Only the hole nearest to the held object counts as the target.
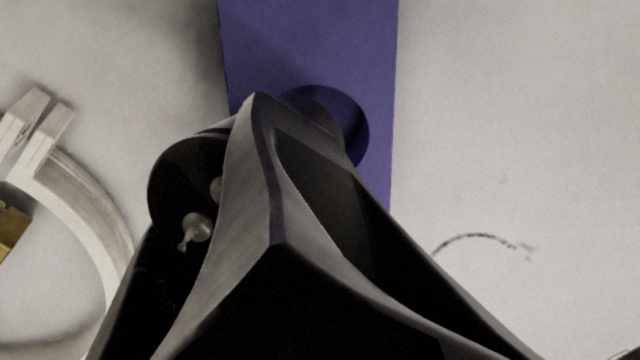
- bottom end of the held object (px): (295, 145)
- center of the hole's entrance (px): (313, 137)
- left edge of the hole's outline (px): (256, 138)
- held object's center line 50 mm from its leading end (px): (207, 211)
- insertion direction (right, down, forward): [-0.03, -0.53, 0.85]
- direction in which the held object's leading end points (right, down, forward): [0.29, -0.30, 0.91]
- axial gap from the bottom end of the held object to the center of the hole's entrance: 10.1 mm
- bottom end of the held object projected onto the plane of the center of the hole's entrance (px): (295, 128)
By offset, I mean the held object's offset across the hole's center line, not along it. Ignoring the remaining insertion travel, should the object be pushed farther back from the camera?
Yes.
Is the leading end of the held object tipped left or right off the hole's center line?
right
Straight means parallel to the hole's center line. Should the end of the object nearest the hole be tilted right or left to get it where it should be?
left
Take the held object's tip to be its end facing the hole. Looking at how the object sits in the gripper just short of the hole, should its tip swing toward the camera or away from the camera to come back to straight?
Its tip should swing 13° toward the camera.
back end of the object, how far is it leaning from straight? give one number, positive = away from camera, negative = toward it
-13°
